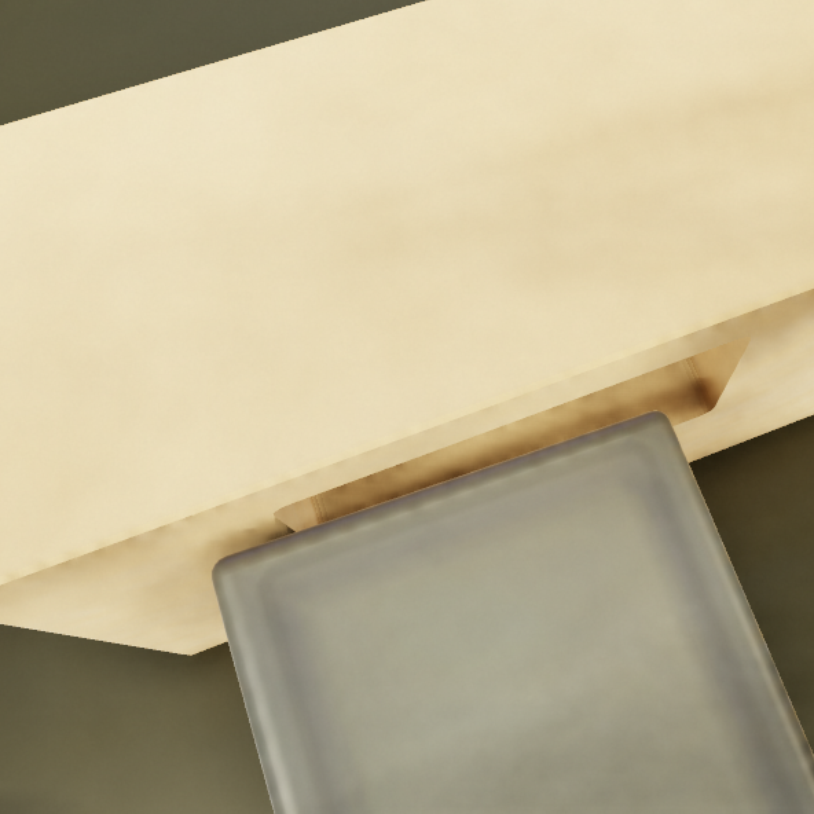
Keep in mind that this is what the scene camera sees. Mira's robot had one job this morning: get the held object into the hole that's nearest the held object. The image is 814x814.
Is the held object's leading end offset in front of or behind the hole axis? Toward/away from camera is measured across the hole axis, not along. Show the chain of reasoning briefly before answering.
Leading end at (443, 508), hole at (524, 454)
Gap along the axis ≈ 1.7 mm
Pushed straight in, it lands at (438, 494)
Its miss has a component of 6.9 px away from the viewer
Scale that way ≈ 1.81 px/mm
Offset = 6.9 / 1.81 = 3.8 mm
So: Behind

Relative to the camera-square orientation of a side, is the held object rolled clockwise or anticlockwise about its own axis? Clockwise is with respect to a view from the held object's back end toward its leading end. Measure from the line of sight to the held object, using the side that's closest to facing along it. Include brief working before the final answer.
Across its leading end, its midline runs from (223, 584) to (636, 440)
Square to the camera, that would run from (228, 589) to (641, 433)
So it's rolled about 8° clockwise
So: Clockwise

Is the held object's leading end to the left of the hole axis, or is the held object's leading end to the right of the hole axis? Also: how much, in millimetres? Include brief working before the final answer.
Leading end at (443, 508), hole at (524, 454)
Gap along the axis ≈ 1.7 mm
Pushed straight in, it lands at (438, 494)
Its miss has a component of 94.9 px to the left
Scale that way ≈ 8.67 px/mm
Offset = 94.9 / 8.67 = 10.9 mm
So: 10.9 mm left

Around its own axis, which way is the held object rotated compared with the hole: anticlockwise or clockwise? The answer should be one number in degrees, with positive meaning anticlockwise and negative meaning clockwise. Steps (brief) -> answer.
Across its leading end, its midline runs from (223, 584) to (636, 440)
Matched to the hole, that would run from (230, 589) to (641, 431)
So it's rolled about 9° clockwise
So: -9
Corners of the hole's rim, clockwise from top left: (268, 512), (754, 332), (712, 411), (330, 556)
